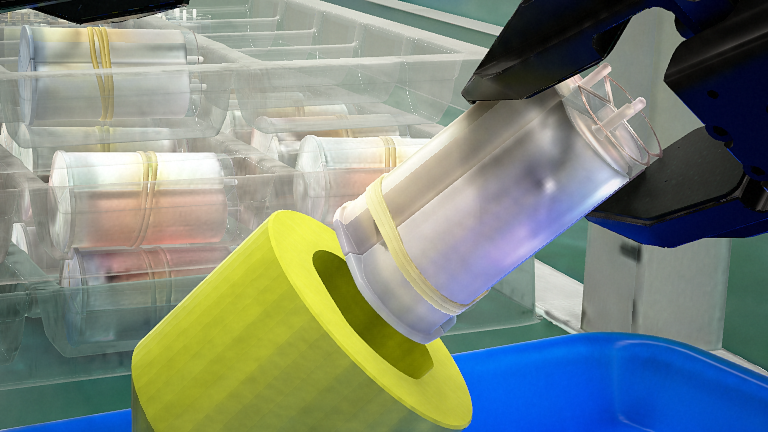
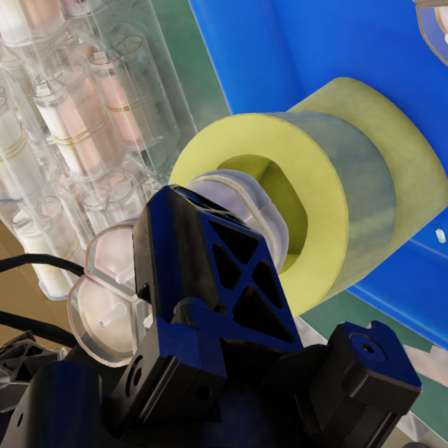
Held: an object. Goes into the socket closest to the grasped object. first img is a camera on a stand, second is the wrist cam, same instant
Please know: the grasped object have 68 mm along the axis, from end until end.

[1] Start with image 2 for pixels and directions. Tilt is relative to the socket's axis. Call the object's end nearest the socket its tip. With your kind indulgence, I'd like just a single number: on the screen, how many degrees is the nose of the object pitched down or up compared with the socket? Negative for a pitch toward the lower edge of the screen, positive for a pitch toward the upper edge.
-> +8°
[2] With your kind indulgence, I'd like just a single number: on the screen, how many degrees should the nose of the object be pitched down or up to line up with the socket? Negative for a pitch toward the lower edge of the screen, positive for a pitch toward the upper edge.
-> -8°
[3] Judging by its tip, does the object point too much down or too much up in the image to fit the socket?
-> up
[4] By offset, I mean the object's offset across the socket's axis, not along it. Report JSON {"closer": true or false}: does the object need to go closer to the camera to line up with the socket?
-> {"closer": true}
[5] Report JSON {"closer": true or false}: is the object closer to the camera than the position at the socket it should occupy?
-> {"closer": false}
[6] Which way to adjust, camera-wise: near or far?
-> Near.
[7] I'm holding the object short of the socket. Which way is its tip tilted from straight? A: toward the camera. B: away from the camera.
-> B
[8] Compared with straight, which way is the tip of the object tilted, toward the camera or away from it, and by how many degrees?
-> Away from the camera, 8°
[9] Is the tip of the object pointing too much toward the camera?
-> No
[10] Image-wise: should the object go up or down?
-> Up
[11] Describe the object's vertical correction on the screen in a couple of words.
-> Move it up
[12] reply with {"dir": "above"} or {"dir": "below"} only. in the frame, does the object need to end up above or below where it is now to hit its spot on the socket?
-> {"dir": "above"}
